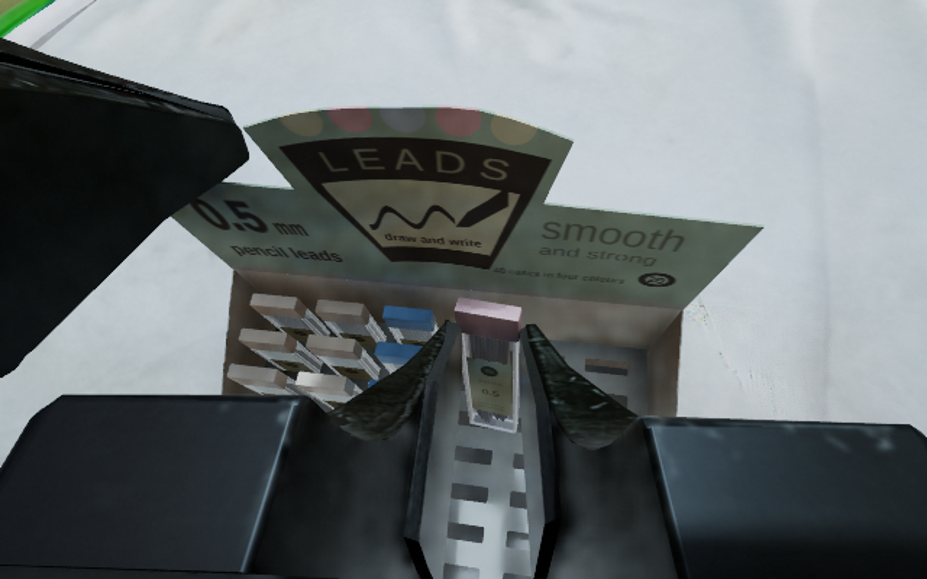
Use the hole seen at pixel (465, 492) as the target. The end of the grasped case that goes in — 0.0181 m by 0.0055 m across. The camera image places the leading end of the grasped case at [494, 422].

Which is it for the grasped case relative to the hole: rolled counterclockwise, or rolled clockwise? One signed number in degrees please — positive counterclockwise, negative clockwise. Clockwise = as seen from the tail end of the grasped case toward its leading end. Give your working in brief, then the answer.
Across its leading end, its midline runs from [471, 418] to [517, 428]
Matched to the hole, that would run from [470, 420] to [517, 425]
So it's rolled about 6° clockwise
=> -6

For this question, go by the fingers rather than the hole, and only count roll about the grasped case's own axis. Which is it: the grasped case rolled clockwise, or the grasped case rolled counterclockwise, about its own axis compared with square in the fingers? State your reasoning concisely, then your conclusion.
Across its leading end, its midline runs from [471, 418] to [517, 428]
Square in the fingers, that would run from [470, 422] to [517, 423]
So it's rolled about 12° clockwise
=> Clockwise

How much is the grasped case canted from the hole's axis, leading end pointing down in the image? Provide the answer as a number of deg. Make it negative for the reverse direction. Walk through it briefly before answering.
Leading end at [494, 422]
50 mm back along its center line: [490, 353]
If it were straight, that would be at [489, 394]
The difference has a component of 41.5 px up in the image
At about 3.23 px/mm, that's 41.5 / 3.23 = 12.8 mm
Its tail end leans asin(12.8 / 50) = 15° that way, so its leading end points down in the image
=> 15

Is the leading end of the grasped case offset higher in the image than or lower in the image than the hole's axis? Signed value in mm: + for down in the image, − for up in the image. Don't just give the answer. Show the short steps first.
Leading end at [494, 422], hole at [465, 492]
Gap along the axis ≈ 12.7 mm
Pushed straight in, it lands at [494, 428]
Its miss has a component of 63.8 px up in the image
Scale that way ≈ 2.63 px/mm
Offset = 63.8 / 2.63 = 24.3 mm
=> -24.3
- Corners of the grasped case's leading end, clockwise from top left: [473, 411], [518, 421], [515, 434], [469, 424]
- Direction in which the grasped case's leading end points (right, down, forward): [0.07, 0.63, 0.78]
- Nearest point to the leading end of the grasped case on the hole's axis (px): [462, 490]
